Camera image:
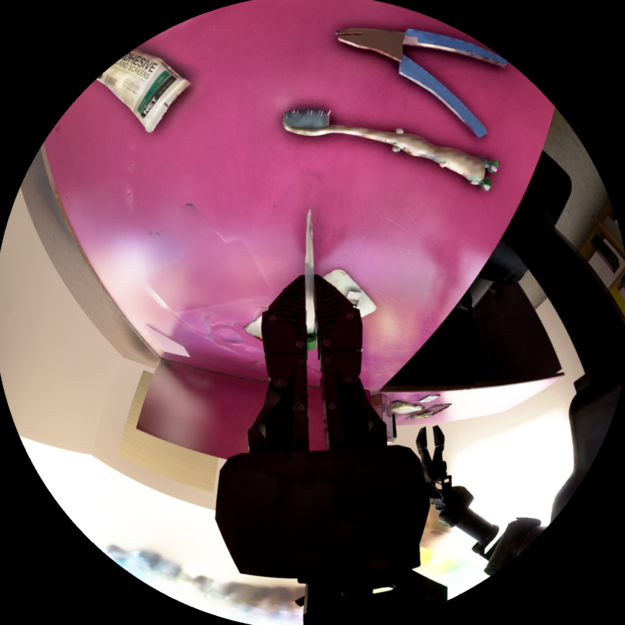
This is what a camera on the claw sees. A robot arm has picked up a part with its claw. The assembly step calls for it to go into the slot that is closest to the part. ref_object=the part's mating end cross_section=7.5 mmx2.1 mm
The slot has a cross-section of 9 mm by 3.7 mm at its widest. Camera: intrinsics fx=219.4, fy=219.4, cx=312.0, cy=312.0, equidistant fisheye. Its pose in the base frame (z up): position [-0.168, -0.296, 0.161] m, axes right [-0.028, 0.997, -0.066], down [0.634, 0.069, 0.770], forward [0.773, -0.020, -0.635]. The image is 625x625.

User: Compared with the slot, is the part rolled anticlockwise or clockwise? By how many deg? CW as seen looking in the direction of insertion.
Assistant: Unclear from this view: somewhere between 20° clockwise and 20° anticlockwise. A closer look or another angle would help.
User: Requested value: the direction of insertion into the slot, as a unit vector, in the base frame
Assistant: [1.00, 0.02, 0.00]
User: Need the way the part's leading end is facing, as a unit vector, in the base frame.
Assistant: [1.00, 0.02, 0.00]
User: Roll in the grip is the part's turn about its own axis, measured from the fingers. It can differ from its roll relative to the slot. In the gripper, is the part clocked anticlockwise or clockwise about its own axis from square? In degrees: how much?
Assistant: Can't tell exactly from this view: somewhere between 27° clockwise and 13° anticlockwise. A closer look or another angle would help.
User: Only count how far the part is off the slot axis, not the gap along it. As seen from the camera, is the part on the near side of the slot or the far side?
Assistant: far
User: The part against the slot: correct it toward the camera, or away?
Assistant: toward the camera
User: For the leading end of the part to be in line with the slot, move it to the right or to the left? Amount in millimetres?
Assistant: 0.6 mm left
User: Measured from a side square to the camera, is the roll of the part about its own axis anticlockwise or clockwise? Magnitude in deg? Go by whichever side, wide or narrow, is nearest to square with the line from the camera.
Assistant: Hard to tell from this view: probably between 4° clockwise and 37° anticlockwise. I'd look again from closer, or from another side.
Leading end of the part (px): (310, 332)
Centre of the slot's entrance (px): (309, 336)
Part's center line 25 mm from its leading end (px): (310, 318)
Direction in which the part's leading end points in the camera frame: [-0.01, 0.64, 0.77]
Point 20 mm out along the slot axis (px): (309, 325)
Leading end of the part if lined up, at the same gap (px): (309, 335)
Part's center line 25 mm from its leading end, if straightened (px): (310, 318)
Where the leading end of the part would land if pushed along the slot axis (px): (310, 333)
